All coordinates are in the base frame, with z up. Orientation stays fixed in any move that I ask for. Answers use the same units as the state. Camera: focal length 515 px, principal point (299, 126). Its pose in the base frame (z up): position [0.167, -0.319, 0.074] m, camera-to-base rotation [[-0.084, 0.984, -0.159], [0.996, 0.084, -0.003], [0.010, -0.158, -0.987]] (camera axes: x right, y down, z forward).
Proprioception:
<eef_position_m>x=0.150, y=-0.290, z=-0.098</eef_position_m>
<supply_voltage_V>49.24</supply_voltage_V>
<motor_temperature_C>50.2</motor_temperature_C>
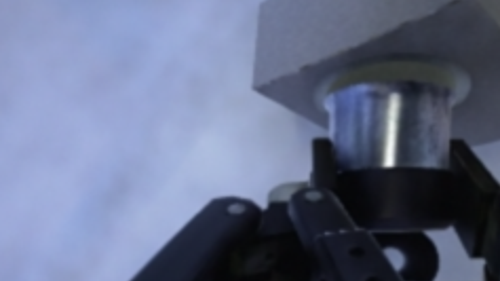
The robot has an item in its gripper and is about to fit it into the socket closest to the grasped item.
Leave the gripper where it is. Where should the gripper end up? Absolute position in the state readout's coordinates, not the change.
x=0.150, y=-0.290, z=-0.098
